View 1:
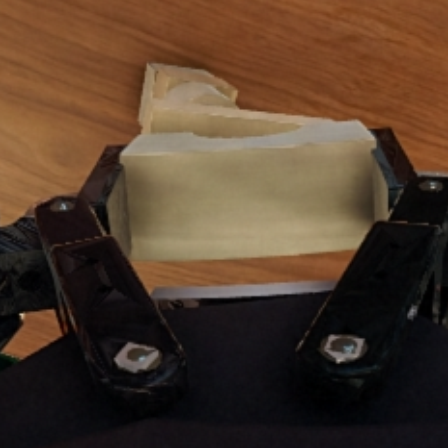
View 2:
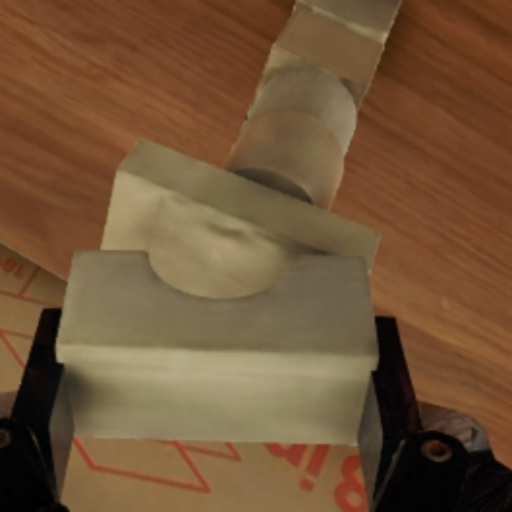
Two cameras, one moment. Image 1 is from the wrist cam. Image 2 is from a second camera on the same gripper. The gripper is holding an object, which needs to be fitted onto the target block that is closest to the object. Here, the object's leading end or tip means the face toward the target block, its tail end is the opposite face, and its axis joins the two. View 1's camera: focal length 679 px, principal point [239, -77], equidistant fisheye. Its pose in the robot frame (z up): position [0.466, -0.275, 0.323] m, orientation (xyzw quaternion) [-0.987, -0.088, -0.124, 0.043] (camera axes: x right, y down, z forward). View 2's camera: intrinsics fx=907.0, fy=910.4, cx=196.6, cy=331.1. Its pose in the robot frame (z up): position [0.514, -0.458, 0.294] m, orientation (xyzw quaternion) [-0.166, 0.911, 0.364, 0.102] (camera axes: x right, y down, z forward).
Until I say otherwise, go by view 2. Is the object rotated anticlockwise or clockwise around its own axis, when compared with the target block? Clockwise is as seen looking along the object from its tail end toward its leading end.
Anticlockwise
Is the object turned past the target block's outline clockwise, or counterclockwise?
counterclockwise
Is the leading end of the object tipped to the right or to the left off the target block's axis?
Left
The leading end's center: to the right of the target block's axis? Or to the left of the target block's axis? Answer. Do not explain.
Right
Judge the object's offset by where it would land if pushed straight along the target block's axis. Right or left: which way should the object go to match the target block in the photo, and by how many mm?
Left, 1.6 mm
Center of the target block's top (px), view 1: [246, 165]
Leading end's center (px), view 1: [251, 177]
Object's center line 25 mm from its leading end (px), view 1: [251, 201]
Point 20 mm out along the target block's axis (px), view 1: [266, 185]
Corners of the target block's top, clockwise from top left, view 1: [152, 105], [349, 127], [332, 215], [137, 201]
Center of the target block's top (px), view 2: [226, 266]
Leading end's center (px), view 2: [218, 299]
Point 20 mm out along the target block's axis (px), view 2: [199, 321]
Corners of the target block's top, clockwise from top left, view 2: [115, 167], [373, 270], [328, 359], [95, 263]
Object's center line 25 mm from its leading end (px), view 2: [215, 386]
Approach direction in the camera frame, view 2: [0.31, -0.63, 0.71]
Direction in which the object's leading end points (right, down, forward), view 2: [0.04, -0.73, 0.69]
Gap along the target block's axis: 11.6 mm
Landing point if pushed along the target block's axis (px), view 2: [233, 268]
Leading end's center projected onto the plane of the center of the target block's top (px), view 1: [241, 165]
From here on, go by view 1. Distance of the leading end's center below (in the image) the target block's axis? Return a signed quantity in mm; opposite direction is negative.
0.1
